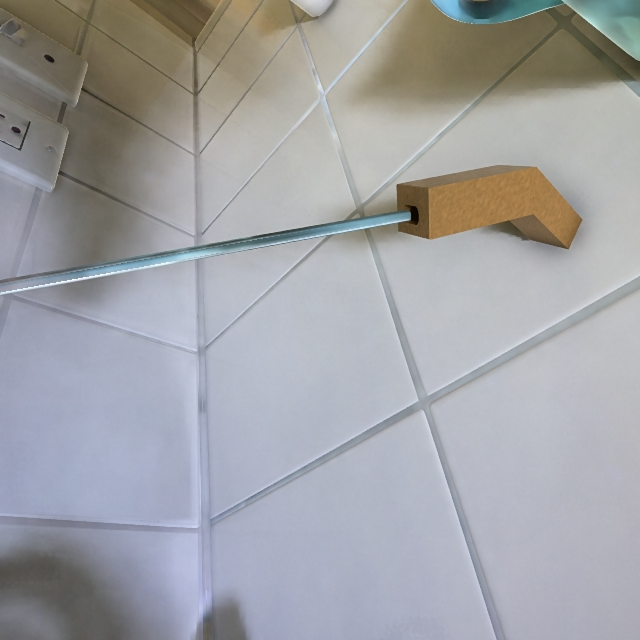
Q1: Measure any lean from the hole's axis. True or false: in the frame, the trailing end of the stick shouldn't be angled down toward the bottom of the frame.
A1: False
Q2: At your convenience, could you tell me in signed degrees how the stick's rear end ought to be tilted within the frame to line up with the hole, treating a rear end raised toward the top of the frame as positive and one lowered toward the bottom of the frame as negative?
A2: -2°
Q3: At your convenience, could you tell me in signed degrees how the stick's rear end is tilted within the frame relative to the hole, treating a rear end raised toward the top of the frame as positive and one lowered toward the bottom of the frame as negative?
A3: +2°
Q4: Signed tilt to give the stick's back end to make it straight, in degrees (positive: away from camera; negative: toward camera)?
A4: -3°
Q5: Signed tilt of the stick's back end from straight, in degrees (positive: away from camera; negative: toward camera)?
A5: +3°
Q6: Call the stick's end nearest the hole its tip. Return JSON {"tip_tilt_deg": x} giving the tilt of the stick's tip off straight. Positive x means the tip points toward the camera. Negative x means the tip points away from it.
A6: {"tip_tilt_deg": 3}
